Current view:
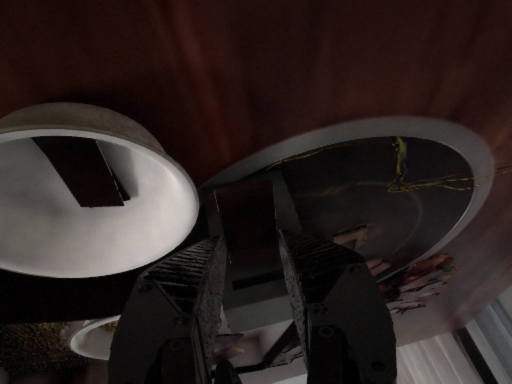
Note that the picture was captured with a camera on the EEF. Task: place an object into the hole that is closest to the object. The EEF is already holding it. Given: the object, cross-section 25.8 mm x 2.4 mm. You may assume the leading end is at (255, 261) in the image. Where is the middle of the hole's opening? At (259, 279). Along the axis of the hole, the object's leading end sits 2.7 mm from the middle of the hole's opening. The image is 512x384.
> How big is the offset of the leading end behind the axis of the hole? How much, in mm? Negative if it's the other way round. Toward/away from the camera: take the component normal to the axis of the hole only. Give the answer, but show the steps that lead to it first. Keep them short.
Leading end at (255, 261), hole at (259, 279)
Gap along the axis ≈ 2.7 mm
Pushed straight in, it lands at (255, 263)
Its miss has a component of 16.4 px away from the viewer
Scale that way ≈ 1.74 px/mm
Offset = 16.4 / 1.74 = 9.4 mm
=> 9.4
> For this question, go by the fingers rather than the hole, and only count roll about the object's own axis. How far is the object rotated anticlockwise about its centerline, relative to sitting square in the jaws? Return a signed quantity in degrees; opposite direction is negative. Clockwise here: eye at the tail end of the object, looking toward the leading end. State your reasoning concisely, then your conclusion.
Across its leading end, its midline runs from (231, 265) to (278, 256)
Square in the fingers, that would run from (231, 263) to (279, 258)
So it's rolled about 7° anticlockwise
=> 7
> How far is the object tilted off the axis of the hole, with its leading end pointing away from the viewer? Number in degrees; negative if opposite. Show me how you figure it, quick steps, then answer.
Leading end at (255, 261)
50 mm back along its center line: (245, 195)
If it were straight, that would be at (248, 207)
The difference has a component of 13.4 px away from the viewer
At about 1.88 px/mm, that's 13.4 / 1.88 = 7.1 mm
Its tail end leans asin(7.1 / 50) = 8° that way, so its leading end points toward the viewer
=> -8
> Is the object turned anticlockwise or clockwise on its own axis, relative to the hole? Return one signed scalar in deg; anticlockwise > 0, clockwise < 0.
-3
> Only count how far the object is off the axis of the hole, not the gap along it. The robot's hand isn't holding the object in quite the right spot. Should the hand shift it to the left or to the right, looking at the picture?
It should shift it to the right.
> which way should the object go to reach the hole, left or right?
right
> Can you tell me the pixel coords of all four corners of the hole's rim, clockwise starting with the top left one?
(231, 281), (284, 268), (286, 277), (233, 290)
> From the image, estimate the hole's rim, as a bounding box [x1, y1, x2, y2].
[231, 268, 286, 290]
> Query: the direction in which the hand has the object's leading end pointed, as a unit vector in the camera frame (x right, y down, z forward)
[0.08, 0.71, 0.70]
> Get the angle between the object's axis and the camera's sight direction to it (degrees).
35
